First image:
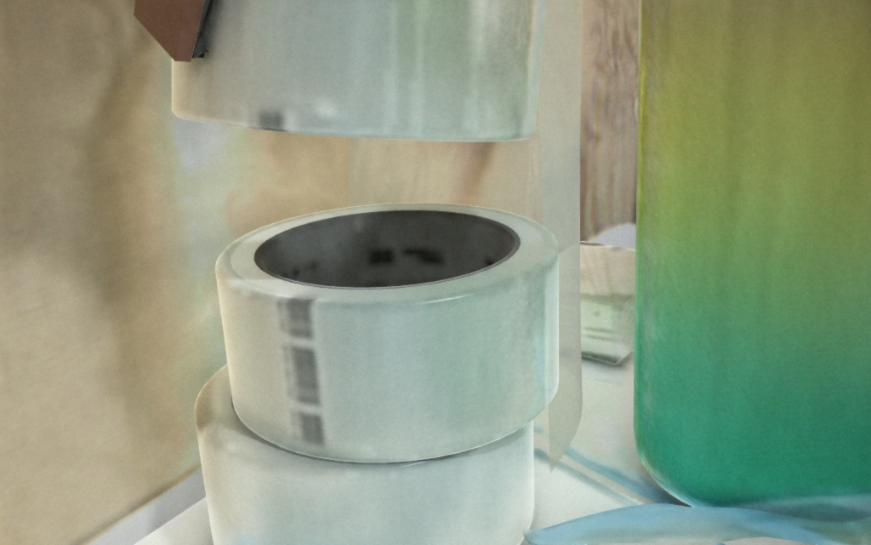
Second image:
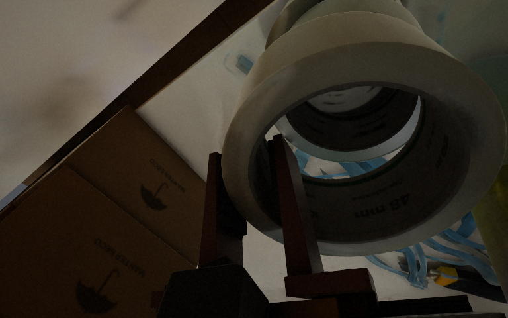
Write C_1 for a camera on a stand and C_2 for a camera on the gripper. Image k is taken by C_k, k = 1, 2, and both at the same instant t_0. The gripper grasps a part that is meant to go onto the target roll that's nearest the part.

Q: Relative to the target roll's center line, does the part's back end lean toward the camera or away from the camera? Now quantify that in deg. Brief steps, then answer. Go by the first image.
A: If it were straight, the part would be seen about 81° from end-on
It's seen about 87° from end-on
Its back end leans 87 - 81 = 6° away from the camera, so its leading end points toward the camera
Answer: away, 6°
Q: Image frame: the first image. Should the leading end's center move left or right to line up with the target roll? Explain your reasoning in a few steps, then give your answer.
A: Leading end at [356, 124], target roll at [387, 244]
Gap along the axis ≈ 36.5 mm
Pushed straight on, it lands at [365, 240]
Its miss has a component of 22.0 px left
Scale that way ≈ 3.21 px/mm
Offset = 22.0 / 3.21 = 6.9 mm
Answer: right
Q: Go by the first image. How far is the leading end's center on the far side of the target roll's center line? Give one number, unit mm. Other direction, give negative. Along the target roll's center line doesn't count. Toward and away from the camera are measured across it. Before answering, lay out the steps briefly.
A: The first image: leading end at [356, 124], target roll at [387, 244]
The second image: leading end at [337, 122], target roll at [345, 101]
Let g be the gap along the axis, d the offset away from the first image's camera, and s the offset to the right in the first image
s ≈ -6.9 mm
In the first image it looks 36.6 mm out along the axis: 0.96 g + 0.29 d = 36.6
In the second image it looks 10.7 mm out along the axis: 0.49 g - 0.79 d + 0.36 s = 10.7
Solving: g = 36.4 mm, d = 5.9 mm
Answer: 5.9
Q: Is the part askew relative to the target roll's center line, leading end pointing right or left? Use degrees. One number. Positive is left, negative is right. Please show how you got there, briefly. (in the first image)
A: Leading end at [356, 124]
30 mm back along its center line: [361, 21]
If it were straight, that would be at [349, 21]
The difference has a component of 12.3 px right
At about 3.42 px/mm, that's 12.3 / 3.42 = 3.6 mm
Its back end leans asin(3.6 / 30) = 7° that way, so its leading end points left
Answer: 7
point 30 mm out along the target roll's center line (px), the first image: [381, 148]
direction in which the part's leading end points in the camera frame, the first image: [-0.07, 0.97, 0.22]
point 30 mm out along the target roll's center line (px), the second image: [344, 128]
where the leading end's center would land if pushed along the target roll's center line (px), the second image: [339, 89]
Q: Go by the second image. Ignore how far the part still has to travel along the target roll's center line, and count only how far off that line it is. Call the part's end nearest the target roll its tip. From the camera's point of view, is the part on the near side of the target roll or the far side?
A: The near side.
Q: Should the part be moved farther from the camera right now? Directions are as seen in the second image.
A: Yes
